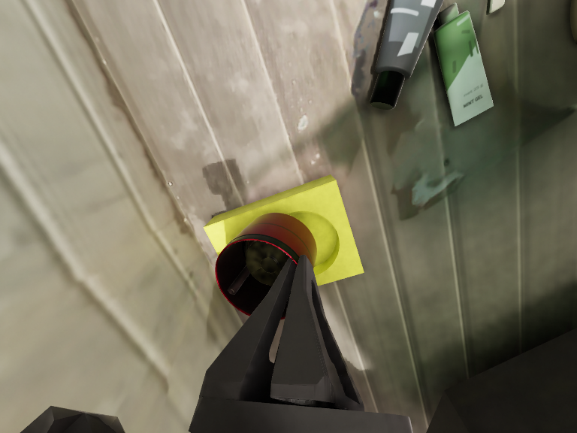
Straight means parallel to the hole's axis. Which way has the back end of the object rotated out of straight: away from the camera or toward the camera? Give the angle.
Away from the camera, 1.9°
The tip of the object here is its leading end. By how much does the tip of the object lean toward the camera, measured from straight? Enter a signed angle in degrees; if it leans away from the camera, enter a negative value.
1.9°
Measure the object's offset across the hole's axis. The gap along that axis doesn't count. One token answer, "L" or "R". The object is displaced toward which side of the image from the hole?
L
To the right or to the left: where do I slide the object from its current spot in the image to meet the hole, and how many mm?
To the right, 20 mm
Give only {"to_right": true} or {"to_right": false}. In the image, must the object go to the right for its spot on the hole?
{"to_right": true}
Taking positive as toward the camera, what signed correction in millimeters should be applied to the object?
-3 mm
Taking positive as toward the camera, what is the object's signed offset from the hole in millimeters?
+3 mm
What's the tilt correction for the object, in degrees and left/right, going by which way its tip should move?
12.6° left
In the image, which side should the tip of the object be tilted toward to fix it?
Left
